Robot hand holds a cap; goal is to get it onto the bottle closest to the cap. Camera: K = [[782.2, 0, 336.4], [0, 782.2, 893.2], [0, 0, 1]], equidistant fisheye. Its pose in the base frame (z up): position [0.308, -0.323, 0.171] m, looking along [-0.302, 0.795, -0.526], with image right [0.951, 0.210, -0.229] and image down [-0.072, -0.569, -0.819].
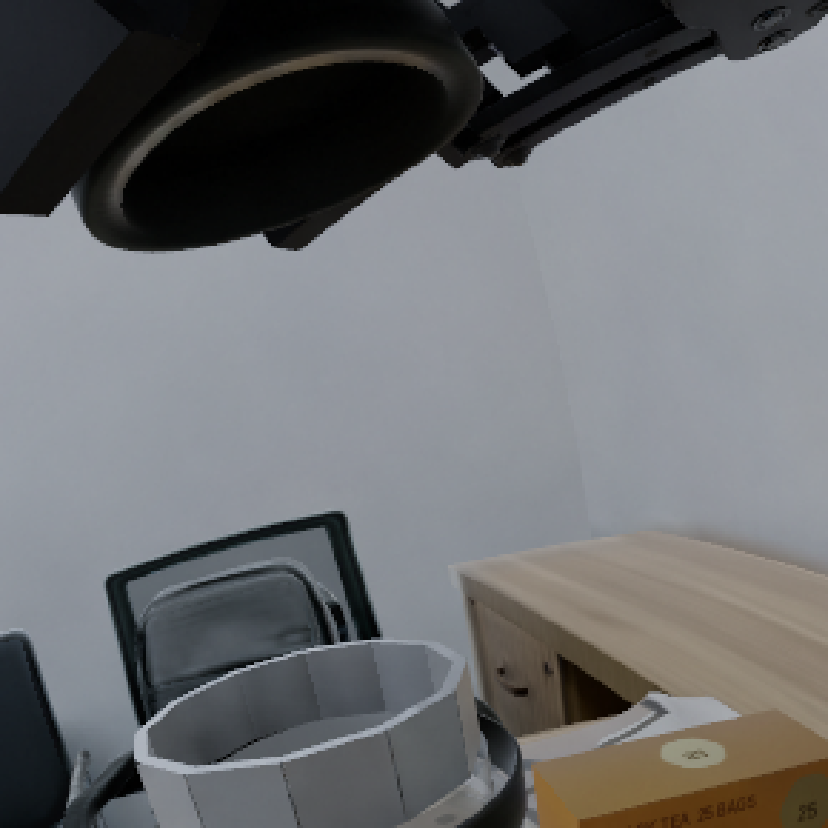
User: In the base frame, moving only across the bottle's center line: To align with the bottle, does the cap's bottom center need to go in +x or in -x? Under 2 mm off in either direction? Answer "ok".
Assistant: -x

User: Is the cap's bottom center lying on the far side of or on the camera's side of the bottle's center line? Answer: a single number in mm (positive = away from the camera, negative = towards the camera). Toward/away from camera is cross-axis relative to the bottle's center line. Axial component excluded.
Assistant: 4

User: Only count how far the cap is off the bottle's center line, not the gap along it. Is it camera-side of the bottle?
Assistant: No.

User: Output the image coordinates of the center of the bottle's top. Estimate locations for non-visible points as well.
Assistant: [295, 693]

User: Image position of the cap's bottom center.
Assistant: [287, 156]

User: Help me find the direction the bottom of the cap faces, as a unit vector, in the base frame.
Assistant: [0.17, -0.04, -0.99]

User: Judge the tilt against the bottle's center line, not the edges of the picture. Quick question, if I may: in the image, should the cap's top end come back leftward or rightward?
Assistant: It should come back 8.6° rightward.

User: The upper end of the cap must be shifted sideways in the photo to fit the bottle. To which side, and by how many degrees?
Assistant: Right, 8.6°

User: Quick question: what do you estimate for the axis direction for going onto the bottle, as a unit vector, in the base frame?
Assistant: [0.00, 0.00, -1.00]

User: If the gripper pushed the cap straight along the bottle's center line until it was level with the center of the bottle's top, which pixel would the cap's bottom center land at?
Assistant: [411, 654]

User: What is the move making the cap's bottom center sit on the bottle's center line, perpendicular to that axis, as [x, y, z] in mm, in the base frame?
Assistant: [-11.2, -7.6, 0.0]

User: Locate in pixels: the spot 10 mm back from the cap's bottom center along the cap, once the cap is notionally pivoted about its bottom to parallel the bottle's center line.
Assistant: [264, 80]

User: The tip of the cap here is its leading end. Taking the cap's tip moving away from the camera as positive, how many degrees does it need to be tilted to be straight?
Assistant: 4.9°

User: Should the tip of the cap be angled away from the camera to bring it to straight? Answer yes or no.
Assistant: yes
